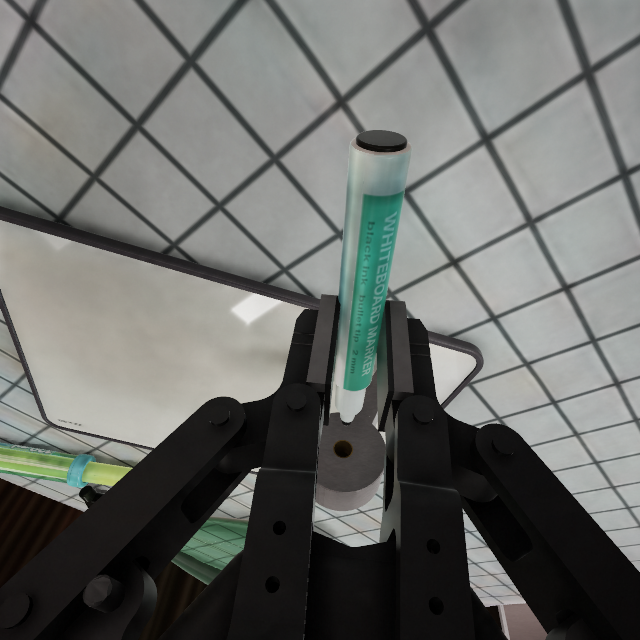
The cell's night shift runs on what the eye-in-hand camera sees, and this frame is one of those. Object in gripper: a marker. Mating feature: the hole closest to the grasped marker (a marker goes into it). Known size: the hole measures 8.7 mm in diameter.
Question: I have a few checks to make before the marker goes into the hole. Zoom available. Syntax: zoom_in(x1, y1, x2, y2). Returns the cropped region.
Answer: zoom_in(300, 360, 400, 460)
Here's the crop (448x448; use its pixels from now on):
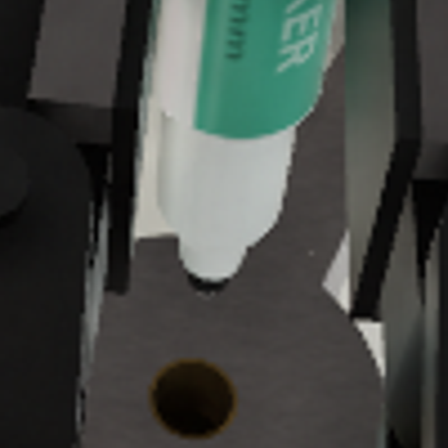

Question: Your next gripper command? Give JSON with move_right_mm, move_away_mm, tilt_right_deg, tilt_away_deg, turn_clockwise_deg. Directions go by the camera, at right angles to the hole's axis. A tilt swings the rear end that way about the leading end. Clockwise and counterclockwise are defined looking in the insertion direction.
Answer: {"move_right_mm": 0.1, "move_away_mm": 0.5, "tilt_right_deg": 0, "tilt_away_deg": 0, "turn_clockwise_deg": 0}

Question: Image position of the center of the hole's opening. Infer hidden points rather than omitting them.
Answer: (193, 398)

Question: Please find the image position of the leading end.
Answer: (206, 291)

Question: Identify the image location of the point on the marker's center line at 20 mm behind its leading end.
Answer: (221, 172)

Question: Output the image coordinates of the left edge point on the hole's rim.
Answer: (153, 391)

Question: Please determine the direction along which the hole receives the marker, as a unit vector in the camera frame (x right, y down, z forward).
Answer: [-0.03, 0.73, 0.68]

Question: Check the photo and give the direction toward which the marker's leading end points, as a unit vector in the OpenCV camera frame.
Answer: [-0.02, 0.73, 0.68]

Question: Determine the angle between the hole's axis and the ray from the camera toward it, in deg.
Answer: 29

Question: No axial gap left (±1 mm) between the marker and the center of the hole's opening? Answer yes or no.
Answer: no

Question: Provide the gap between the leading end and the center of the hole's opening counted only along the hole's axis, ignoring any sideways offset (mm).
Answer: 22.1

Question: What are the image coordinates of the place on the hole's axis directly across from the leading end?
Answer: (208, 287)

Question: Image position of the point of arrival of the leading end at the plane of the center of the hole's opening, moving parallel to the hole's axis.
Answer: (191, 402)
